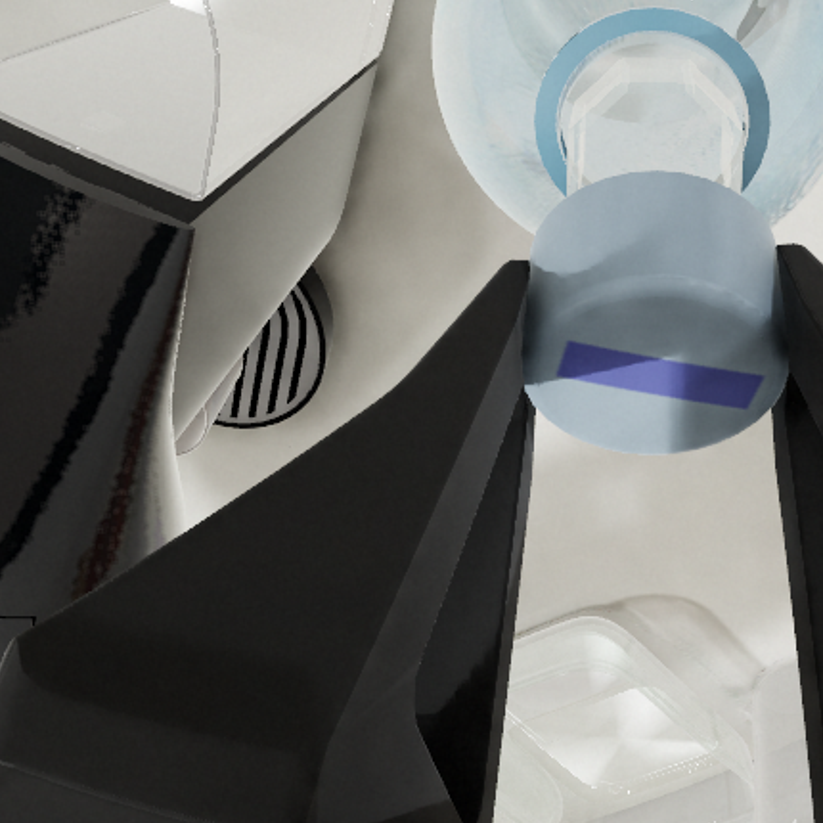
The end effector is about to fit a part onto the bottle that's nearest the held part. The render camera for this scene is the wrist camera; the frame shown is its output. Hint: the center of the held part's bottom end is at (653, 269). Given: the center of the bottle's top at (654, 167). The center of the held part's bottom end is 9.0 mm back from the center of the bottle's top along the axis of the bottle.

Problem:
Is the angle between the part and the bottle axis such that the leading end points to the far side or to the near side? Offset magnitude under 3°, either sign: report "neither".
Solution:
Near side
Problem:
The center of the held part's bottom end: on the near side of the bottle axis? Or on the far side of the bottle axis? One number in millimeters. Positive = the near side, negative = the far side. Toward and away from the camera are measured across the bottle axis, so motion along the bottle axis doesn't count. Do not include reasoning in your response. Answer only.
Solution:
-9.6
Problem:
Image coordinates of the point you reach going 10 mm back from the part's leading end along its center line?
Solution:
(654, 330)
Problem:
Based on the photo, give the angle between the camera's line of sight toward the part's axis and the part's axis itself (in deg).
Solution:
42
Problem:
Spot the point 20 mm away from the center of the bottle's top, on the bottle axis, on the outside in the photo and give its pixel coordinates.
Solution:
(658, 229)
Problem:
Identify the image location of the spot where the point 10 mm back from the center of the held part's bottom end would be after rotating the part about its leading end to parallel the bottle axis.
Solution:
(655, 308)
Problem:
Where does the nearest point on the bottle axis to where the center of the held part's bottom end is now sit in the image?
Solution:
(656, 192)
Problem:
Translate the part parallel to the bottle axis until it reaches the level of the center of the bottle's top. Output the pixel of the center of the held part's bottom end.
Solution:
(652, 239)
